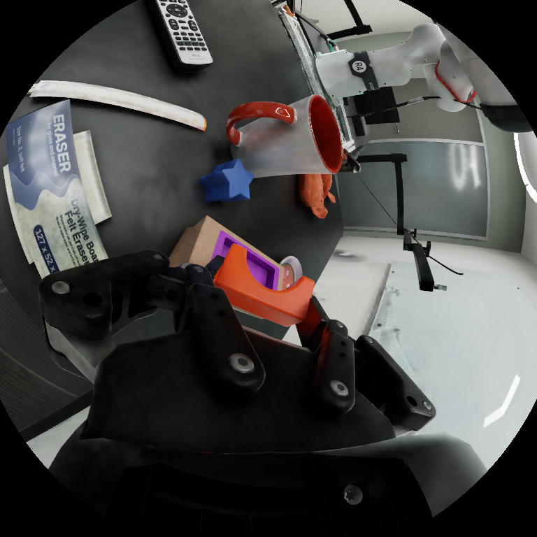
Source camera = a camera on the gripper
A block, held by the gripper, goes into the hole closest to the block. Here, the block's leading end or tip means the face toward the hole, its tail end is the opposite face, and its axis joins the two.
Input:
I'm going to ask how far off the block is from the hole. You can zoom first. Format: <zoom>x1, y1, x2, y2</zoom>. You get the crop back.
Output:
<zoom>130, 190, 330, 390</zoom>
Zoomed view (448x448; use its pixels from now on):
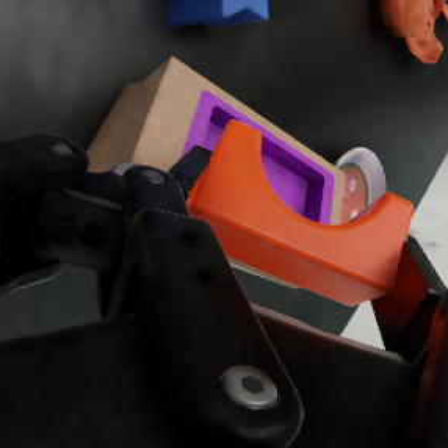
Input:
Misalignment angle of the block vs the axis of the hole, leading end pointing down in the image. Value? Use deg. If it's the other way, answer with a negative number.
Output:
14
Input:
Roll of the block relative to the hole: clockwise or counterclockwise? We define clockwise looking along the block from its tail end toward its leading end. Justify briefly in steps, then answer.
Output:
Across its leading end, its midline runs from (198, 196) to (363, 268)
Matched to the hole, that would run from (193, 209) to (366, 255)
So it's rolled about 10° clockwise
Answer: clockwise
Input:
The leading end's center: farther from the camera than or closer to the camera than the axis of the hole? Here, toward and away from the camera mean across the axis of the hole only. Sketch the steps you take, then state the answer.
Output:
Leading end at (282, 234), hole at (267, 177)
Gap along the axis ≈ 26.1 mm
Pushed straight in, it lands at (234, 246)
Its miss has a component of 52.9 px closer to the camera
Scale that way ≈ 1.9 px/mm
Offset = 52.9 / 1.9 = 27.8 mm
Answer: closer
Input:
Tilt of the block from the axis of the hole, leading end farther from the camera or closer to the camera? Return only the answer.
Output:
farther
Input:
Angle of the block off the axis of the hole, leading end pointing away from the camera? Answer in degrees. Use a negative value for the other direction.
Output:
24
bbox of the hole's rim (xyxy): [192, 103, 325, 244]
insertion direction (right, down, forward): [-0.72, 0.26, 0.64]
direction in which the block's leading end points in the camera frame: [-0.32, 0.39, 0.86]
